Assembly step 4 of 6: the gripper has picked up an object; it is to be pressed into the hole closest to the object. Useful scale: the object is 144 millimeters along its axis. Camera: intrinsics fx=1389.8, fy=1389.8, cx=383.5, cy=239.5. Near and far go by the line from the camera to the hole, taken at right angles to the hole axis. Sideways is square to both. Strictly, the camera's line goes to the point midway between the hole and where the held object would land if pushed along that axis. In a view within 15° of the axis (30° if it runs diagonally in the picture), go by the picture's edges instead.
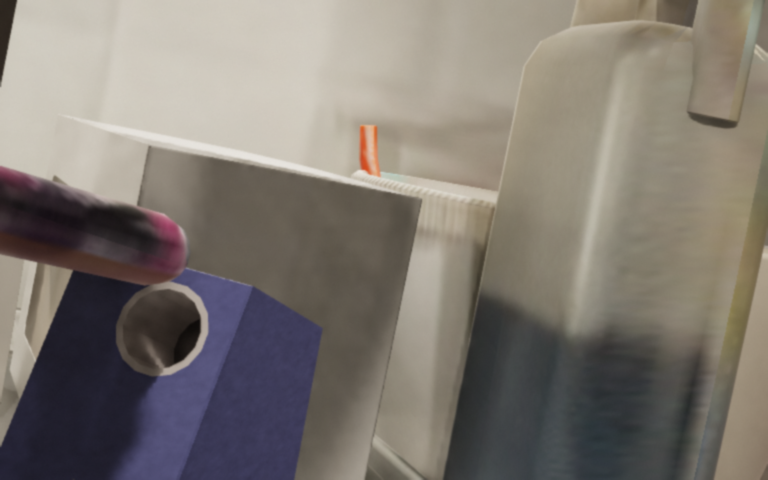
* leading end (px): (162, 251)
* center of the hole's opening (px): (161, 328)
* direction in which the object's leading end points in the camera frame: [0.45, 0.16, 0.88]
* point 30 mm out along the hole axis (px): (66, 281)
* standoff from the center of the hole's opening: 11.4 mm
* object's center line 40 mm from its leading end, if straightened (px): (27, 172)
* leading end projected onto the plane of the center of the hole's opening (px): (195, 270)

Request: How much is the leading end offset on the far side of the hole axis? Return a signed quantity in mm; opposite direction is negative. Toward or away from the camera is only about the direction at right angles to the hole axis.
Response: -0.4
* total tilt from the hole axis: 10.3 deg
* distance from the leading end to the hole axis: 13.0 mm
